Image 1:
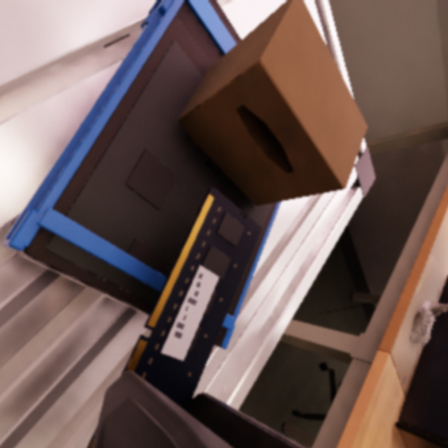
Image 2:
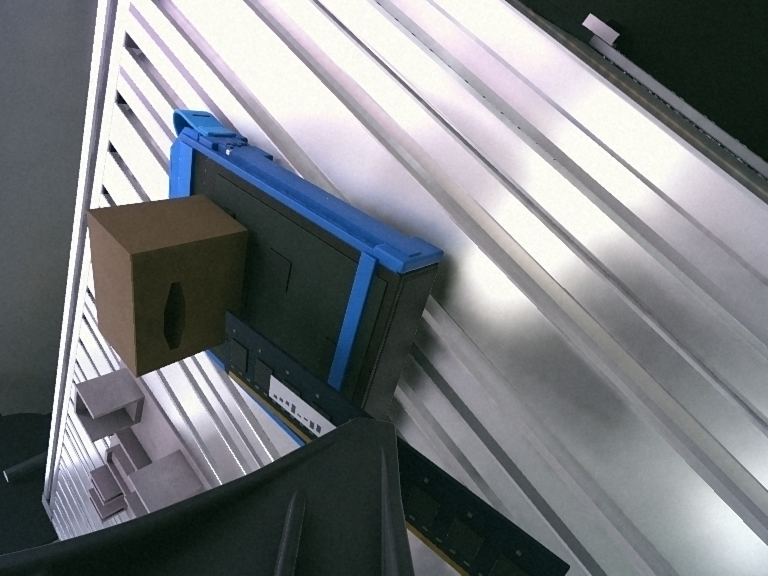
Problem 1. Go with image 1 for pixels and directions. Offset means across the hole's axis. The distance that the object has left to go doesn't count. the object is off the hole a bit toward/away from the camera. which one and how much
away, 7.9 mm
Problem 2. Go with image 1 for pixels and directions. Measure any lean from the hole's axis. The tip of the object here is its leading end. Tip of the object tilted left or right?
Left
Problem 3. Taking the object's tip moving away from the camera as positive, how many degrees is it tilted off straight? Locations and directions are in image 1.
-5°
